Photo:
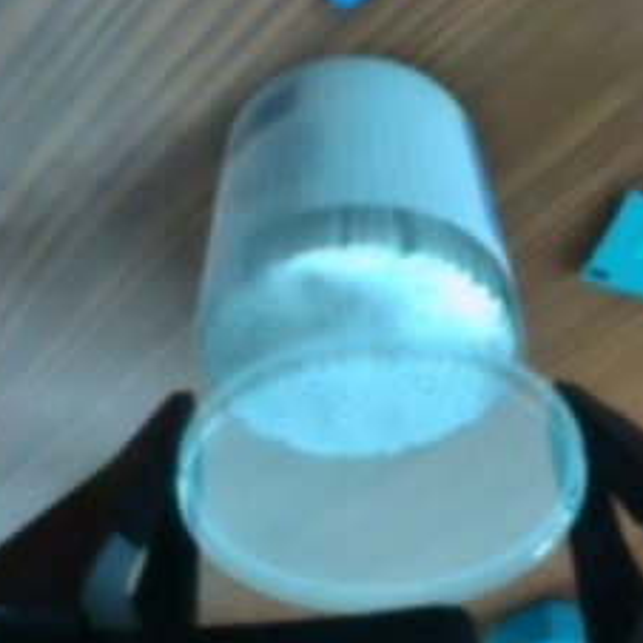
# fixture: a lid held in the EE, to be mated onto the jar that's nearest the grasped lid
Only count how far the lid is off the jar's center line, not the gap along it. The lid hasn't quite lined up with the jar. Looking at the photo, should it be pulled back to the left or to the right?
It should be pulled back to the left.
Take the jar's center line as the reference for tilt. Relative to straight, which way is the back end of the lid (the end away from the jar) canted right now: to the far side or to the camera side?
Camera side
